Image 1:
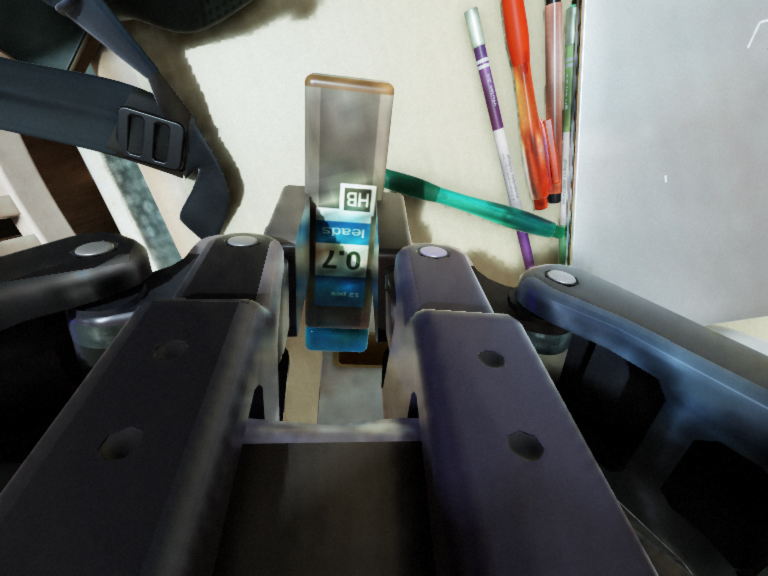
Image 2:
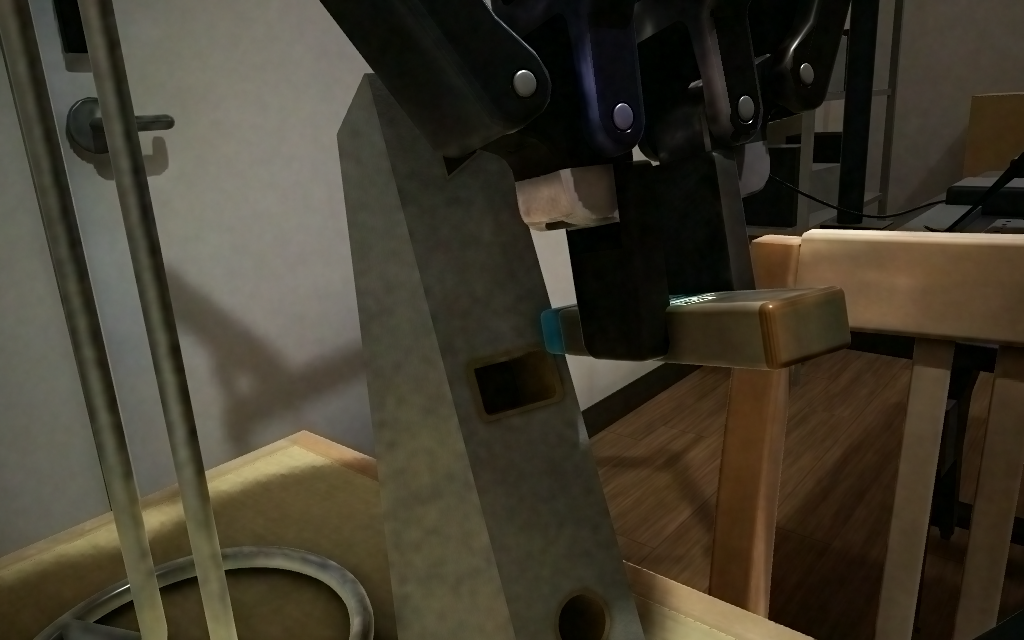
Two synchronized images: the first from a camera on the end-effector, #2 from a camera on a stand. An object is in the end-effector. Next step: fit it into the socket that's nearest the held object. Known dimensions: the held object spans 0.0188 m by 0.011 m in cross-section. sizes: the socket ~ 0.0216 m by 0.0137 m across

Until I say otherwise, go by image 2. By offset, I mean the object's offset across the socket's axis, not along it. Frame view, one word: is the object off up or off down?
up
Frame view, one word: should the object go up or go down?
down
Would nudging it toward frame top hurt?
Yes
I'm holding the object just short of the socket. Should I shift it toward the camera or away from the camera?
I should shift it toward the camera.
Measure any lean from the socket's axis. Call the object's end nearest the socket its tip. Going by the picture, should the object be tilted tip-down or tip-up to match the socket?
tip-down
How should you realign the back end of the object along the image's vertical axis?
Tilt it up
